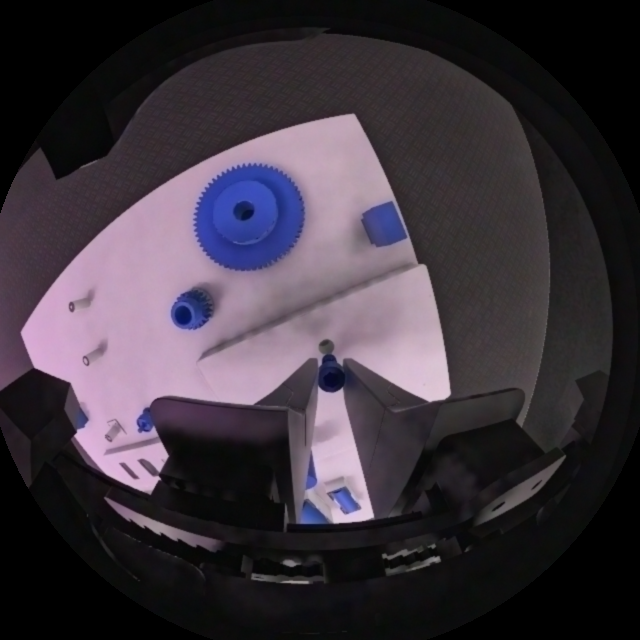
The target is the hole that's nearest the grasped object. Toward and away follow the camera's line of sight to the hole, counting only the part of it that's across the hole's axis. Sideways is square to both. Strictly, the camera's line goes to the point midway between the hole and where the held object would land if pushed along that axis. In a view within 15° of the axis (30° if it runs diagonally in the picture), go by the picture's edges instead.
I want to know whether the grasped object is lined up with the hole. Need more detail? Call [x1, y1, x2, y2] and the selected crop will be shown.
[280, 320, 380, 420]
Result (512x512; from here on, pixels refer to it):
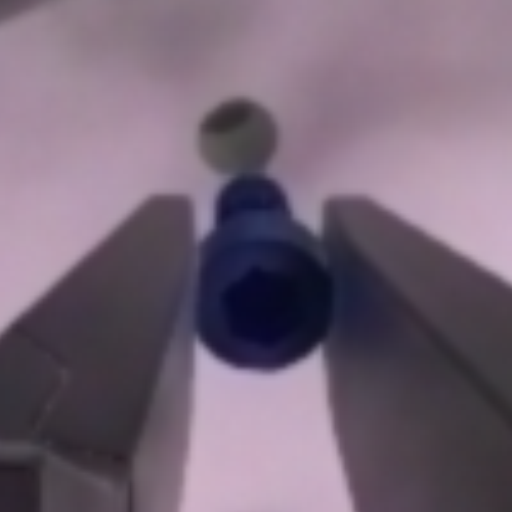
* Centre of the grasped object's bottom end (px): (251,209)
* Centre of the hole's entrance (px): (237,138)
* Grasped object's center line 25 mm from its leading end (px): (257,297)
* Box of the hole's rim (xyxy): [197, 100, 277, 176]
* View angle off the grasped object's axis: 19°
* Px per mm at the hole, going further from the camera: 8.4
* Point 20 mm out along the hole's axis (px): (273,210)
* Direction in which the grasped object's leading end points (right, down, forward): [0.01, -0.15, 0.99]
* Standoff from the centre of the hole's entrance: 4 mm
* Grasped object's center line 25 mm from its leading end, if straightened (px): (300,318)
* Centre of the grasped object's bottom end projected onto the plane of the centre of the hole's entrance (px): (244,194)
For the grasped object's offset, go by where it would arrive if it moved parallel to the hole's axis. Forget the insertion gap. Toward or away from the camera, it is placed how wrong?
Too far away from the camera
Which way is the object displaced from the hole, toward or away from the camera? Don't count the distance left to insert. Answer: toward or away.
away
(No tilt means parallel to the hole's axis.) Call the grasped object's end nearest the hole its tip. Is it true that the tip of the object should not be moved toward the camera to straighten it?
No
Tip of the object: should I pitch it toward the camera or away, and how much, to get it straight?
Toward, 8°
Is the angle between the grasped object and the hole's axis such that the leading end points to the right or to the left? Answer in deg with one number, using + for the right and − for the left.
6
